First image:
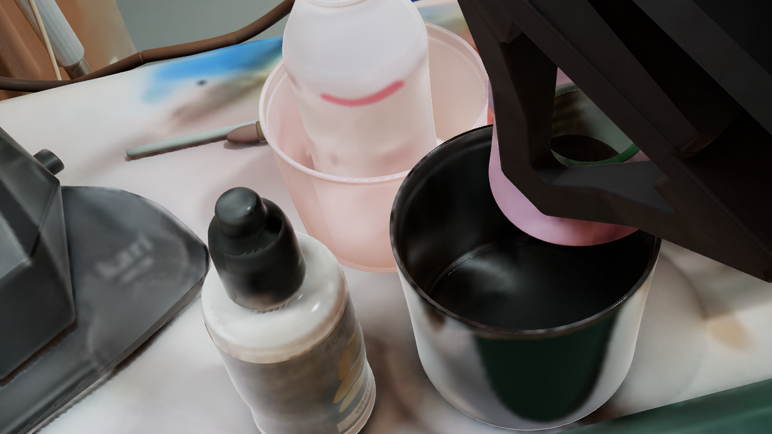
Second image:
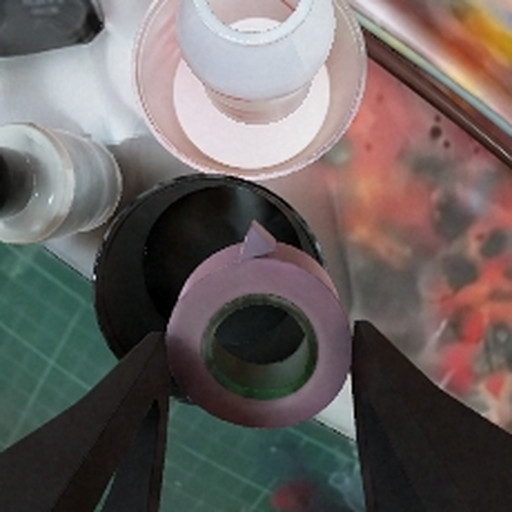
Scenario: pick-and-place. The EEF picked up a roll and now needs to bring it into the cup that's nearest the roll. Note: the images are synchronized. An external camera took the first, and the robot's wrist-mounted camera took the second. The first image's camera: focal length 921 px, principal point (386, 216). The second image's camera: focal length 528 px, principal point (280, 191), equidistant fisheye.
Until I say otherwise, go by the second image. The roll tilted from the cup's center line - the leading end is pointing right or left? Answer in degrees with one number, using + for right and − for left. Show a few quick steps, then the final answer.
Leading end at (259, 321)
10 mm back along its center line: (258, 335)
If it were straight, that would be at (259, 332)
The difference has a component of 0.3 px left
At about 4.27 px/mm, that's 0.3 / 4.27 = 0.1 mm
Its rear end leans asin(0.1 / 10) = 1° that way, so its leading end points right
=> 1
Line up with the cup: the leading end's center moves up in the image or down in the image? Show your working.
Leading end at (259, 321), cup at (208, 295)
Gap along the axis ≈ 7.5 mm
Pushed straight in, it lands at (259, 314)
Its miss has a component of 18.7 px down in the image
Scale that way ≈ 3.64 px/mm
Offset = 18.7 / 3.64 = 5.1 mm
=> Up
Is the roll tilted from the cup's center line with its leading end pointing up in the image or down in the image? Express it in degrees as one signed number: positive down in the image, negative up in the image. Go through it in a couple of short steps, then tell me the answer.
Leading end at (259, 321)
10 mm back along its center line: (258, 335)
If it were straight, that would be at (259, 332)
The difference has a component of 3.0 px down in the image
At about 4.06 px/mm, that's 3.0 / 4.06 = 0.7 mm
Its rear end leans asin(0.7 / 10) = 4° that way, so its leading end points up in the image
=> -4
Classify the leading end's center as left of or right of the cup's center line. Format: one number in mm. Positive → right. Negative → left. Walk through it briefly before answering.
Leading end at (259, 321), cup at (208, 295)
Gap along the axis ≈ 7.5 mm
Pushed straight in, it lands at (259, 314)
Its miss has a component of 50.8 px right
Scale that way ≈ 3.75 px/mm
Offset = 50.8 / 3.75 = 13.5 mm
=> 13.5
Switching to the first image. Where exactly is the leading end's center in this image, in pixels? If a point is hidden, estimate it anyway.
(576, 174)
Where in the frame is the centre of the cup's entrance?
(523, 217)
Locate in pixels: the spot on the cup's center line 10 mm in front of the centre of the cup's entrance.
(522, 190)
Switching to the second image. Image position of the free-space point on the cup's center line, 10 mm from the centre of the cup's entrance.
(204, 303)
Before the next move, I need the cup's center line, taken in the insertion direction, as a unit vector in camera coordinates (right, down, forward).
[-0.03, -0.01, 1.00]
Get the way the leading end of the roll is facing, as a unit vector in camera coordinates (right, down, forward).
[-0.03, -0.09, 1.00]
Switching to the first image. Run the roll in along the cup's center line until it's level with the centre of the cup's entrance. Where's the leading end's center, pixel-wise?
(575, 194)
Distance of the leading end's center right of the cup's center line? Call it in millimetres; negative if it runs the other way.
12.3
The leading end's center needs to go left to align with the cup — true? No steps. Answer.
Yes
